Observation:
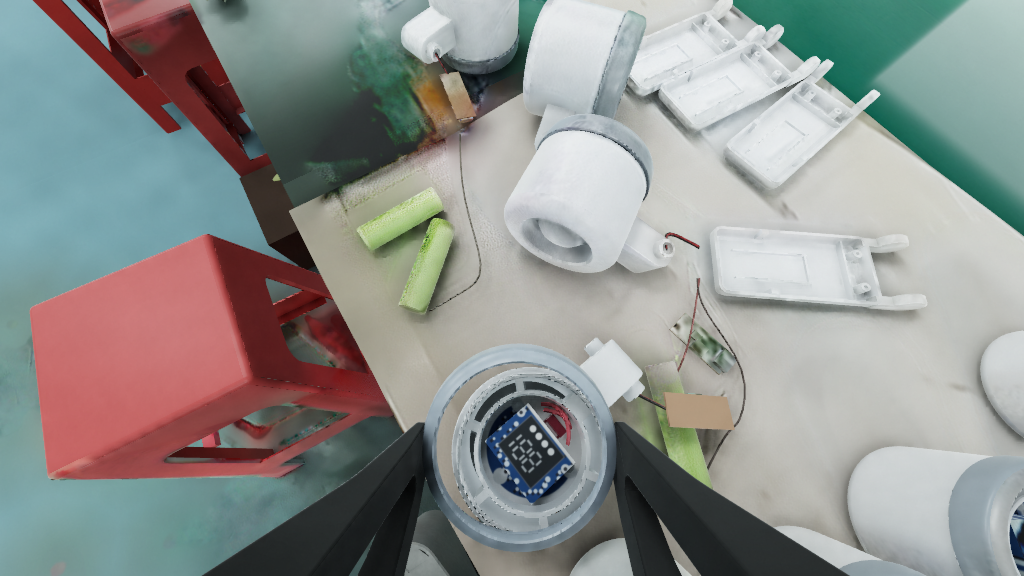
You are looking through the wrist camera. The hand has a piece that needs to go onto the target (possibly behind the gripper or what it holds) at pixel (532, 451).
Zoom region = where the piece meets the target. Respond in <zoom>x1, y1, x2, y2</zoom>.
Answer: <zoom>340, 206, 710, 576</zoom>
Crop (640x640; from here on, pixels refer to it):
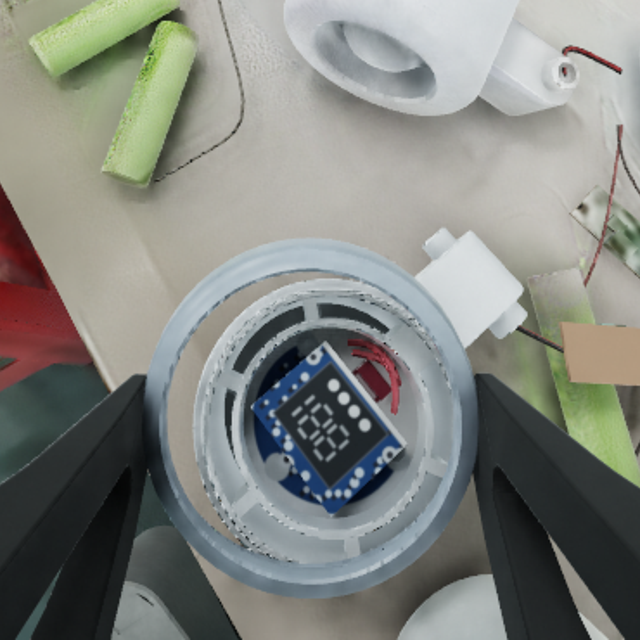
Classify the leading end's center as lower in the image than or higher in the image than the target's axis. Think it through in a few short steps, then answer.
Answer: Leading end at (309, 400), target at (332, 423)
Gap along the axis ≈ 8.8 mm
Pushed straight on, it lands at (308, 397)
Its miss has a component of 26.8 px up in the image
Scale that way ≈ 5.48 px/mm
Offset = 26.8 / 5.48 = 4.9 mm
=> Higher
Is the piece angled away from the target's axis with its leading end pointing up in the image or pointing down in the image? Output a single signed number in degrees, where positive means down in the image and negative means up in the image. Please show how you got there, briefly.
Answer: Leading end at (309, 400)
10 mm back along its center line: (310, 418)
If it were straight, that would be at (310, 405)
The difference has a component of 14.0 px down in the image
At about 6.4 px/mm, that's 14.0 / 6.4 = 2.2 mm
Its rear end leans asin(2.2 / 10) = 13° that way, so its leading end points up in the image
=> -13
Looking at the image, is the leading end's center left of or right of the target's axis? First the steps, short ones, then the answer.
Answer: Leading end at (309, 400), target at (332, 423)
Gap along the axis ≈ 8.8 mm
Pushed straight on, it lands at (308, 397)
Its miss has a component of 24.0 px left
Scale that way ≈ 5.04 px/mm
Offset = 24.0 / 5.04 = 4.8 mm
=> Left
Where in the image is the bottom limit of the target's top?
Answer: (335, 578)
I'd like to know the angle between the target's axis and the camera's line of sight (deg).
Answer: 7 degrees
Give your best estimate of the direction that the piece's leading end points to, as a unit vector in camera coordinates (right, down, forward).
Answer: [0.01, 0.11, 0.99]
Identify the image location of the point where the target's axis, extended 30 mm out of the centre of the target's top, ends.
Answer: (344, 446)
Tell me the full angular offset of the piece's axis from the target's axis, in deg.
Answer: 13 degrees
